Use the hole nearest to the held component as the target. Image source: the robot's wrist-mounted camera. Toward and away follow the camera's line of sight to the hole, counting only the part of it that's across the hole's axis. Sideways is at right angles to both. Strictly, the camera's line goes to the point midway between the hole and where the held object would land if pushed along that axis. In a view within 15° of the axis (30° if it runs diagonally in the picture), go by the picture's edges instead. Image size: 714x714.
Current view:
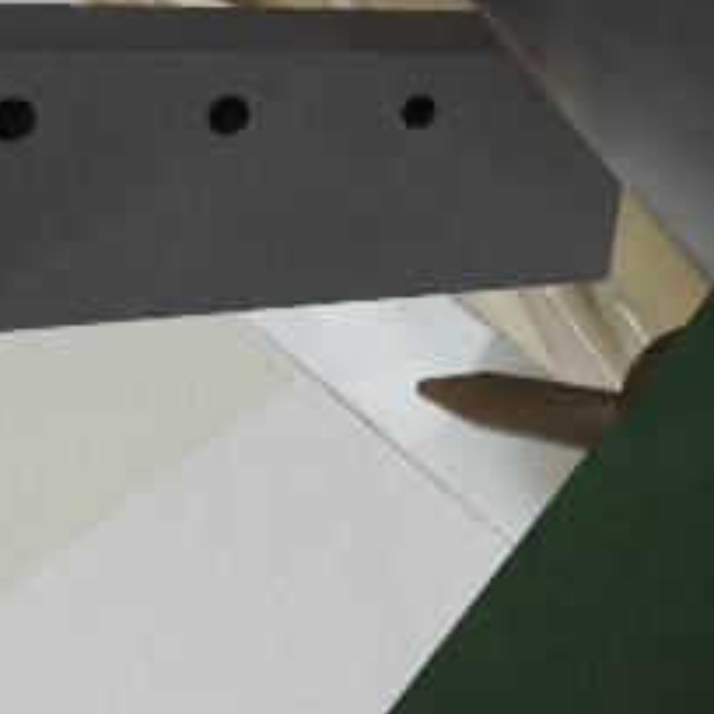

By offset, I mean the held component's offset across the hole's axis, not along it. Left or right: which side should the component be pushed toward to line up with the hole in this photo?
left
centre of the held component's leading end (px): (423, 388)
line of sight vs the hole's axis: 24.1°
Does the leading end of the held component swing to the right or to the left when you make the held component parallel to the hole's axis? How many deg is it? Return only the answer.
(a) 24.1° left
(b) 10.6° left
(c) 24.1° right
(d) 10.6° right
c
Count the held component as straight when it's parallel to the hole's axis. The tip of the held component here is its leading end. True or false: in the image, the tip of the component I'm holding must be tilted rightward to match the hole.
True
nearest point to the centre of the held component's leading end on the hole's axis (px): (405, 423)
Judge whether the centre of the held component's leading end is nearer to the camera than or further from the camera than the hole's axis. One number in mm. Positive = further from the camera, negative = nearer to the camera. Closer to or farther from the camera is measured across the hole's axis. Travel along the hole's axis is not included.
-2
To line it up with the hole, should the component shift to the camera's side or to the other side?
the other side
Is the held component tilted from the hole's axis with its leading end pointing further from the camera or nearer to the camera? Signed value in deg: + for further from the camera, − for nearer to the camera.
11.5
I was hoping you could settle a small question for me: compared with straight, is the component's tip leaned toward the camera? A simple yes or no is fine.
No
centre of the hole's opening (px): (229, 115)
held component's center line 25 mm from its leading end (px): (575, 416)
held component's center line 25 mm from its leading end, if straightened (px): (515, 535)
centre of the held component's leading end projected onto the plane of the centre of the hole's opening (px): (240, 93)
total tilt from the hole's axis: 26.6°
